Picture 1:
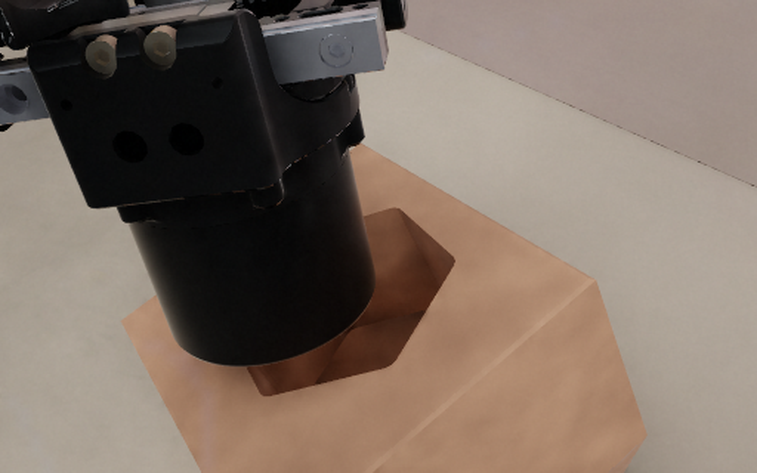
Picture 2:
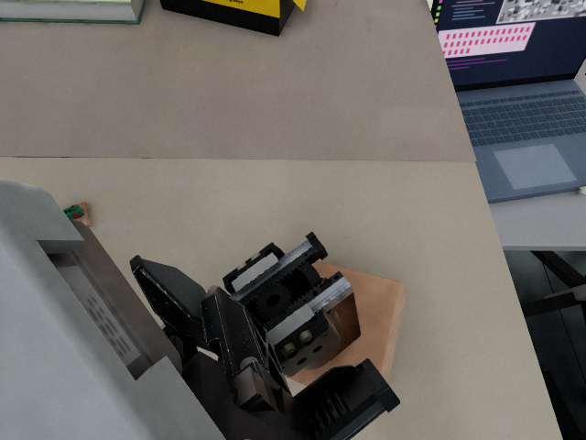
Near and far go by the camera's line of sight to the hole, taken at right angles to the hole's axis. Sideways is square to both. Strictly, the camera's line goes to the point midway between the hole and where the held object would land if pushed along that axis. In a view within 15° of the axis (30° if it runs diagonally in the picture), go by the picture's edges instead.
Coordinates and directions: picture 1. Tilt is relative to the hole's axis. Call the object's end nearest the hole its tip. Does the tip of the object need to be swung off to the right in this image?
Yes.
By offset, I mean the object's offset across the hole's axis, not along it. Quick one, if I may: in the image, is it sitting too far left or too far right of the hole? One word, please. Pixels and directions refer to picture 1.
left
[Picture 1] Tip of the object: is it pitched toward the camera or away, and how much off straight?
Toward, 3°
